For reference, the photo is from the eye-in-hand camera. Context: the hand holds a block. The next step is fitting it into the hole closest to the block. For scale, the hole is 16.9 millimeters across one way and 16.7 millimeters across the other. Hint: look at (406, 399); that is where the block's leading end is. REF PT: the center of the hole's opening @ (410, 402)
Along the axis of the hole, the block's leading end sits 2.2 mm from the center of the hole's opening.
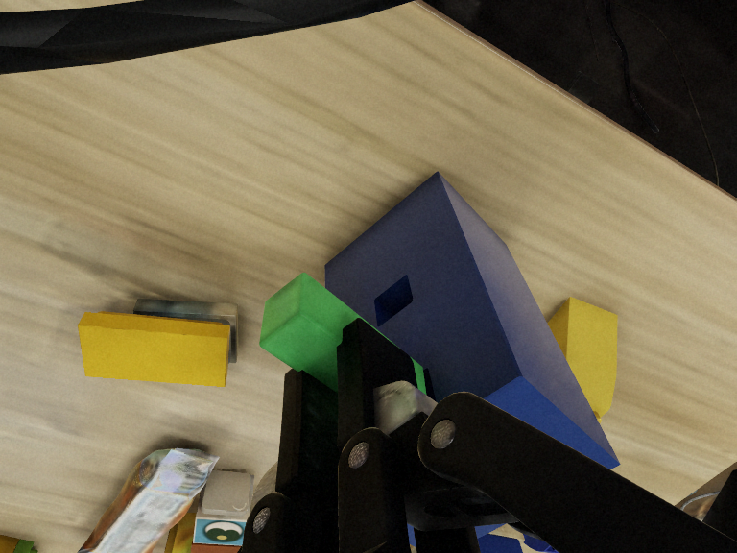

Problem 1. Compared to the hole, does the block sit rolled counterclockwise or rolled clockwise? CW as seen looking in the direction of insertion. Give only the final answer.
Clockwise
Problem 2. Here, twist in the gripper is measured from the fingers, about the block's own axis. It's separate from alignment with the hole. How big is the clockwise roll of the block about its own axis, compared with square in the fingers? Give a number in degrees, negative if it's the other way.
5
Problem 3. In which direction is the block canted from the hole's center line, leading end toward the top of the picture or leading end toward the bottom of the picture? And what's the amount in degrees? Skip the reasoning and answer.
0 deg
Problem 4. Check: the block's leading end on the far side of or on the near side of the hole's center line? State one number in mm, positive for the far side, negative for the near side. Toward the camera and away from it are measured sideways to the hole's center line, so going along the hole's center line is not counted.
0
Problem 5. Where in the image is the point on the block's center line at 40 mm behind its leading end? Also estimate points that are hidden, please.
(306, 327)
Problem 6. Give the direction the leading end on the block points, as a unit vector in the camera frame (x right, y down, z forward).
[0.67, 0.57, 0.47]
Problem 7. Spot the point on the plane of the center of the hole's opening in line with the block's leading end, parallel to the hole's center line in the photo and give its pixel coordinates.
(411, 403)
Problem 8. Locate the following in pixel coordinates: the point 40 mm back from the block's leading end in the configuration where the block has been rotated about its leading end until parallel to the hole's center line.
(306, 326)
